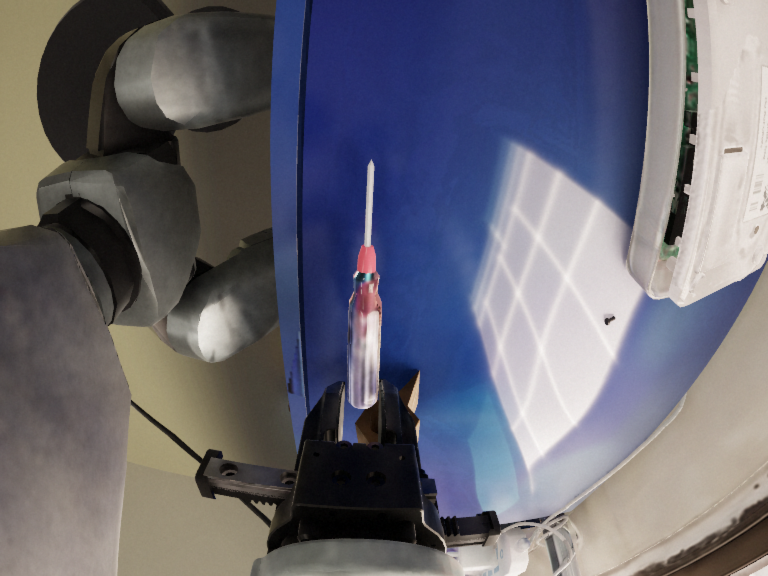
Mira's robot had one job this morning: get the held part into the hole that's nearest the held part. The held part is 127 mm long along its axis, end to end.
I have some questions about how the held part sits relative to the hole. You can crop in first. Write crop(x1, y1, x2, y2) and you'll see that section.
crop(270, 260, 450, 440)
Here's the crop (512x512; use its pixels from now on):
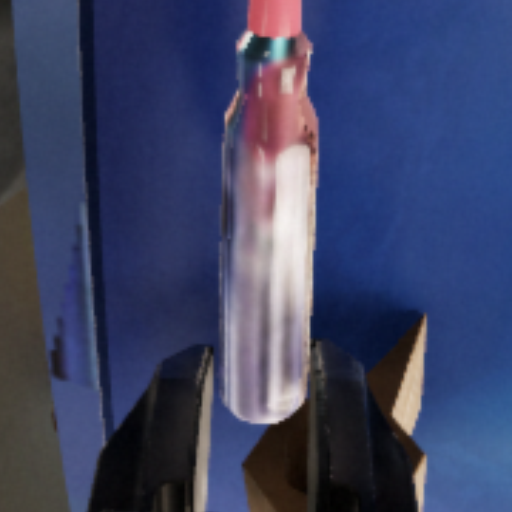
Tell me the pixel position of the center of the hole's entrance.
(334, 458)
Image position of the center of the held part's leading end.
(262, 405)
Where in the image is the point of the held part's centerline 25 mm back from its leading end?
(265, 302)
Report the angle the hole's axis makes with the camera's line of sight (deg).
34
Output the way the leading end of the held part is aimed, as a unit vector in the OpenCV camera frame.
[-0.05, 0.92, 0.39]
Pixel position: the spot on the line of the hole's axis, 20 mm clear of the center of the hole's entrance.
(332, 399)
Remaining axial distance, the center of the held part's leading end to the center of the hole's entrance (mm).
13.4 mm
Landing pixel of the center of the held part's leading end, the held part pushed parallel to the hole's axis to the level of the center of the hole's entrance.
(266, 444)
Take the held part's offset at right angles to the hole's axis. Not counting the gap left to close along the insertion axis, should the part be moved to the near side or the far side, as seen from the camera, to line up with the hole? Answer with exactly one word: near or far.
near
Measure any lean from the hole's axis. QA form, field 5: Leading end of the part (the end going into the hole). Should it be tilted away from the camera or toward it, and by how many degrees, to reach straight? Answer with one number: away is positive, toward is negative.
12°
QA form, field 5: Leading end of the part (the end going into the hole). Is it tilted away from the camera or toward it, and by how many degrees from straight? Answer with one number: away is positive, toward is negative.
-12°
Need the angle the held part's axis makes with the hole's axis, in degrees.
13
